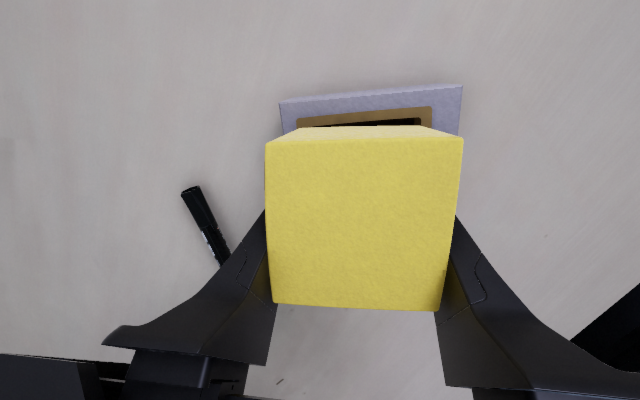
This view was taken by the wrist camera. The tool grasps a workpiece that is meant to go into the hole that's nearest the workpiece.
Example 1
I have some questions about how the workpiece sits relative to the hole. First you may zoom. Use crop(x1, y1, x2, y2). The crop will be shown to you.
crop(220, 30, 490, 300)
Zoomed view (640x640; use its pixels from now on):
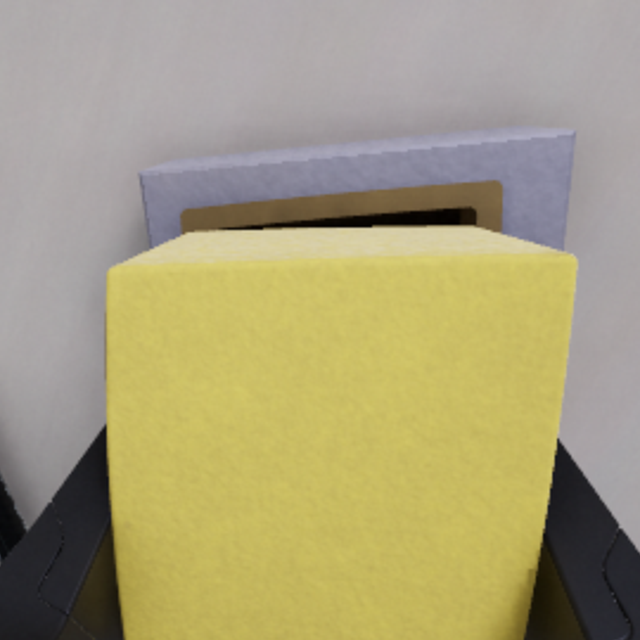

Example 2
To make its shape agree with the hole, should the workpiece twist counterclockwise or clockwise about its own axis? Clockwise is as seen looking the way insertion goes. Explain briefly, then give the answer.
Across its leading end, its midline runs from (186, 367) to (468, 369)
Matched to the hole, that would run from (187, 375) to (468, 361)
So it's rolled about 3° clockwise
=> Counterclockwise

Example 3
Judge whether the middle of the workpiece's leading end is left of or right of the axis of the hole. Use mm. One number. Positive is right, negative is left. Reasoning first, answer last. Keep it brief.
Leading end at (323, 368), hole at (339, 346)
Gap along the axis ≈ 16.7 mm
Pushed straight in, it lands at (322, 344)
Its miss has a component of 16.1 px left
Scale that way ≈ 4.09 px/mm
Offset = 16.1 / 4.09 = 3.9 mm
=> -3.9

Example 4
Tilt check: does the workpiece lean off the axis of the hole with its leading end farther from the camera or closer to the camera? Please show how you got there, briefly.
Leading end at (323, 368)
50 mm back along its center line: (323, 460)
If it were straight, that would be at (327, 485)
The difference has a component of 24.9 px closer to the camera
At about 5.7 px/mm, that's 24.9 / 5.7 = 4.4 mm
Its back end leans asin(4.4 / 50) = 5° that way, so its leading end points farther from the camera
=> Farther

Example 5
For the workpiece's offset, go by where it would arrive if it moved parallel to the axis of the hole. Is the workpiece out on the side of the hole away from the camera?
No
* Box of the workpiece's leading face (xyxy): [179, 224, 481, 496]
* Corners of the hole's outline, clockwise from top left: (198, 228), (479, 205), (466, 453), (225, 460)
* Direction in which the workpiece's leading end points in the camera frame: [0.13, -0.33, 0.94]
